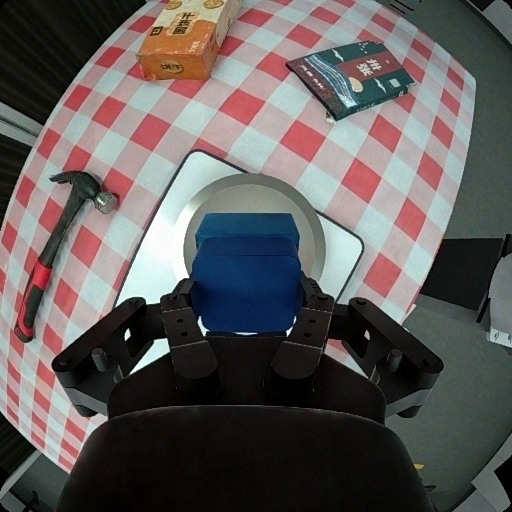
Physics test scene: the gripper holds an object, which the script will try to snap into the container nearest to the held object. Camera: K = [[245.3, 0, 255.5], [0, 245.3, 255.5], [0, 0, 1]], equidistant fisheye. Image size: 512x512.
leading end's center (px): (248, 250)
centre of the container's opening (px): (248, 250)
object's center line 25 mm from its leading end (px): (248, 267)
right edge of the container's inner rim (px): (314, 250)
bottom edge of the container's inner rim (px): (248, 316)
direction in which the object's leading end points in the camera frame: [-0.01, -0.51, 0.86]
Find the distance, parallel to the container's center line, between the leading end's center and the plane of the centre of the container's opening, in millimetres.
Hard to tell from nearly end-on: about 12 to 34 mm. A side view would settle it.
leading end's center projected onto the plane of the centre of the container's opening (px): (248, 249)
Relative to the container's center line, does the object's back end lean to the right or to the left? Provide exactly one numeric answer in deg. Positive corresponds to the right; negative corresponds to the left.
-1
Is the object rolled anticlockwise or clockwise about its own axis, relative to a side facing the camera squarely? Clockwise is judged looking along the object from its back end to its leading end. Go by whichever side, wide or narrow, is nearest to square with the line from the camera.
anticlockwise
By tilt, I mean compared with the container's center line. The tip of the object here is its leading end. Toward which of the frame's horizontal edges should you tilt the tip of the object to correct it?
Toward the bottom edge
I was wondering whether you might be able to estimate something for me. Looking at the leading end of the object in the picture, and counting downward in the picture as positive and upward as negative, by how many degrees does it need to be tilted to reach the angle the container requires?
+28°
